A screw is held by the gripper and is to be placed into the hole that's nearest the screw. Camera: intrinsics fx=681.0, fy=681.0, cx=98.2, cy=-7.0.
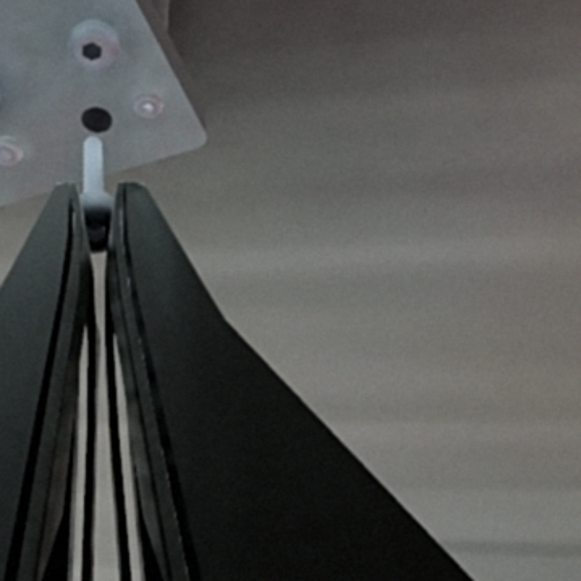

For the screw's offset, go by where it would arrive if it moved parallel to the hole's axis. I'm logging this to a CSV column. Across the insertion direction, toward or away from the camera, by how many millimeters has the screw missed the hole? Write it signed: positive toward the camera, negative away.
2.8

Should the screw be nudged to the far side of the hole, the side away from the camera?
Yes

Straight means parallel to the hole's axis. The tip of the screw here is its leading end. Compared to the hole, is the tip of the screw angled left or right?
Left.

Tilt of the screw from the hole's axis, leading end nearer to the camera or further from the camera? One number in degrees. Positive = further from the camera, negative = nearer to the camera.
14.4

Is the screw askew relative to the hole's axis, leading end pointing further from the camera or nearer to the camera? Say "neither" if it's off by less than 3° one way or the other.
further

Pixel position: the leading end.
[92, 143]

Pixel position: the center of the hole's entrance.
[96, 120]

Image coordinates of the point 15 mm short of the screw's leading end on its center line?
[93, 186]

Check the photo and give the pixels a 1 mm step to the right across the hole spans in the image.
5.1

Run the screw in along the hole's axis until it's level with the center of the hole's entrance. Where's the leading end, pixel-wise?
[99, 108]

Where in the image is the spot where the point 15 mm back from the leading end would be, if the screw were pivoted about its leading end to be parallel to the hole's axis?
[80, 203]
